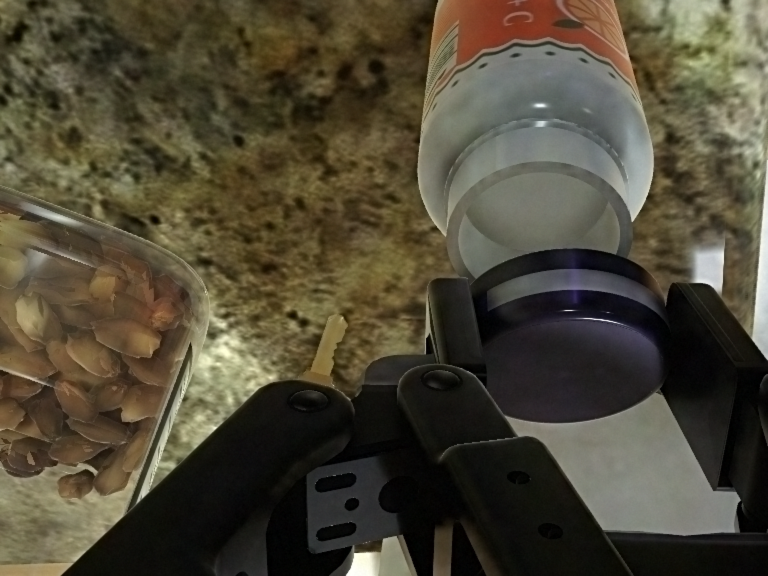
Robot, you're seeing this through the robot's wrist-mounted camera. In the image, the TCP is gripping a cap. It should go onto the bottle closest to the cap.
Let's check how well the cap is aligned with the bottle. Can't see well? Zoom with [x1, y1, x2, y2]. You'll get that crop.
[340, 120, 690, 470]
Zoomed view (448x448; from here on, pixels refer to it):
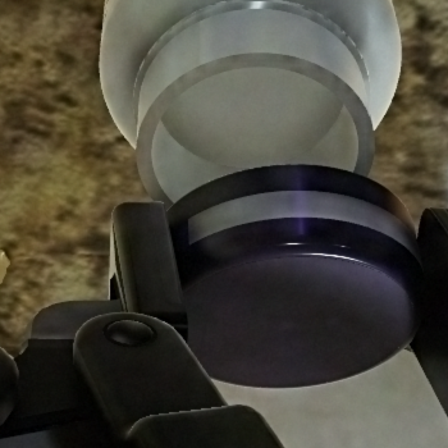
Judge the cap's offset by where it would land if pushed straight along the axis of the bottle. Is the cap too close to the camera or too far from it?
Too far
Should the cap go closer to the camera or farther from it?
Closer
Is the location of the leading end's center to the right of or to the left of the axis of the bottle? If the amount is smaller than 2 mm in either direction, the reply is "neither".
right
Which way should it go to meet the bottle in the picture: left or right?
Left
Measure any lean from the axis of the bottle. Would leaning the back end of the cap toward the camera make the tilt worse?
No
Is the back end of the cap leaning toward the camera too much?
No
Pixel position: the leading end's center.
(279, 245)
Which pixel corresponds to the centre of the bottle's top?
(253, 154)
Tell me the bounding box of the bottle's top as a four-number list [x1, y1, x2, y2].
[134, 51, 374, 243]
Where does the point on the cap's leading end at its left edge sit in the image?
(150, 255)
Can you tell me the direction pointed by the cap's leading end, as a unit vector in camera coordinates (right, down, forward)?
[0.04, -0.79, 0.61]
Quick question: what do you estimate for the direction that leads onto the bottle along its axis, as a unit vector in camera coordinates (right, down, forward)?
[0.09, -0.63, 0.77]
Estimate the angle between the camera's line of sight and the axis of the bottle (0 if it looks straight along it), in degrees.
36
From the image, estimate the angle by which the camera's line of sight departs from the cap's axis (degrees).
54
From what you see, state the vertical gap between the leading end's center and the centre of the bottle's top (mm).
7.6
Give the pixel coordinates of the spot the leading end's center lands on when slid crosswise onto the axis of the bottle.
(255, 184)
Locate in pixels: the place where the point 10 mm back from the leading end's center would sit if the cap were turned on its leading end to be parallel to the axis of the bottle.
(283, 289)
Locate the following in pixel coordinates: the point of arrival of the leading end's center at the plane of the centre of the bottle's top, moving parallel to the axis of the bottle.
(276, 213)
